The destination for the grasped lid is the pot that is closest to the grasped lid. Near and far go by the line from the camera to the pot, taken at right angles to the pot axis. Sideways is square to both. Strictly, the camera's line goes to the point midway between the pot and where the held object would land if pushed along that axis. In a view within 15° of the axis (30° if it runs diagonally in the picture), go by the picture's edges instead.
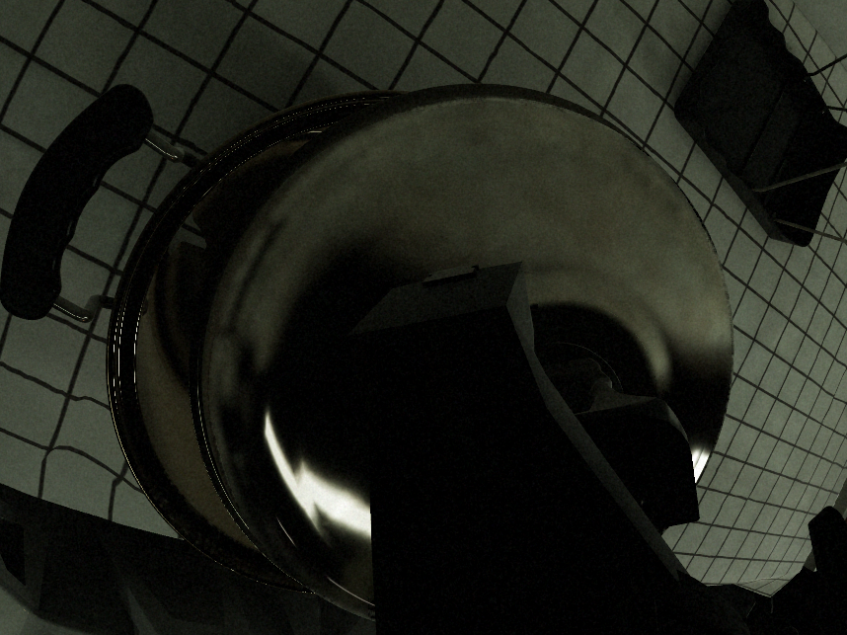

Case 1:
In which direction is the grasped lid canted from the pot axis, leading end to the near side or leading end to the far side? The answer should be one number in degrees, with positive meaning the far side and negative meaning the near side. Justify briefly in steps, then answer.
If it were straight, the grasped lid would be seen about 37° from end-on
It's seen about 29° from end-on
Its back end leans 37 - 29 = 8° to the near side, so its leading end points to the far side
Final answer: 8
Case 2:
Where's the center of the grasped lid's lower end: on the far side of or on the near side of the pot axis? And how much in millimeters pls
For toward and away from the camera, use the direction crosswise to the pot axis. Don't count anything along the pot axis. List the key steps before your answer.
Leading end at (493, 383), pot at (392, 378)
Gap along the axis ≈ 36.0 mm
Pushed straight in, it lands at (451, 351)
Its miss has a component of 25.7 px to the far side
Scale that way ≈ 2.09 px/mm
Offset = 25.7 / 2.09 = 12.3 mm
Final answer: 12.3 mm to the far side
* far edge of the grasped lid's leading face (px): (644, 518)
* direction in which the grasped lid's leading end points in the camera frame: [-0.42, -0.09, 0.90]
